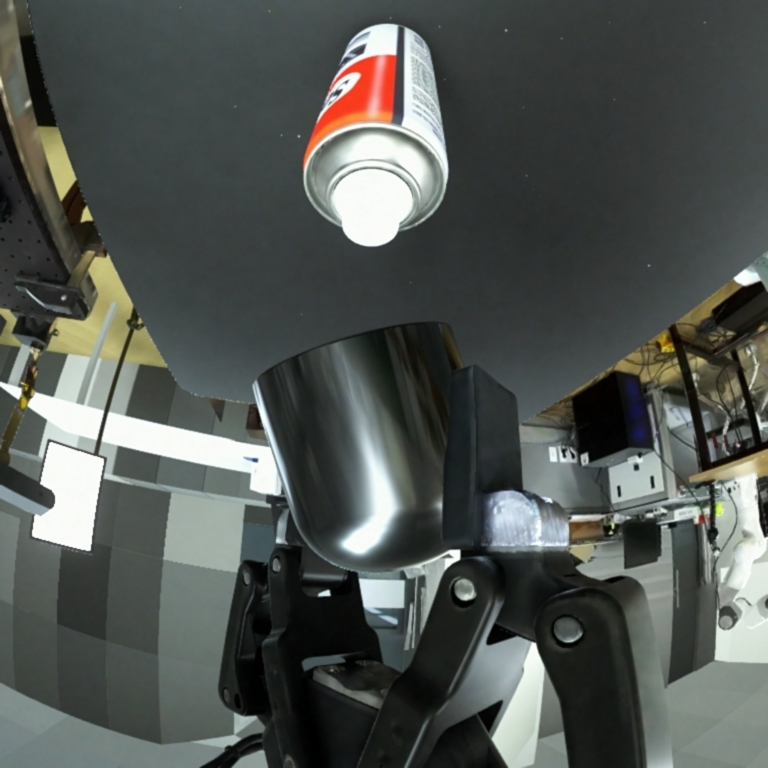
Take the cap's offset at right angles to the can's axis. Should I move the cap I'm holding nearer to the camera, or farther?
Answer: I should move it nearer.
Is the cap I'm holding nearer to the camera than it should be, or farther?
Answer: It's farther than it should be.
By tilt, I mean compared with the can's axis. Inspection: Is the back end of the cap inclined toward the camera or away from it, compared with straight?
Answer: The back end is inclined 16.3° away from the camera.
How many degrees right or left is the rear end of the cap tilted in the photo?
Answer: 20.9° right.
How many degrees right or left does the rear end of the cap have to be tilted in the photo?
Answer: 20.9° left.
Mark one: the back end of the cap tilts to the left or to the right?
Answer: right
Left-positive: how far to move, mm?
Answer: -1.2 mm
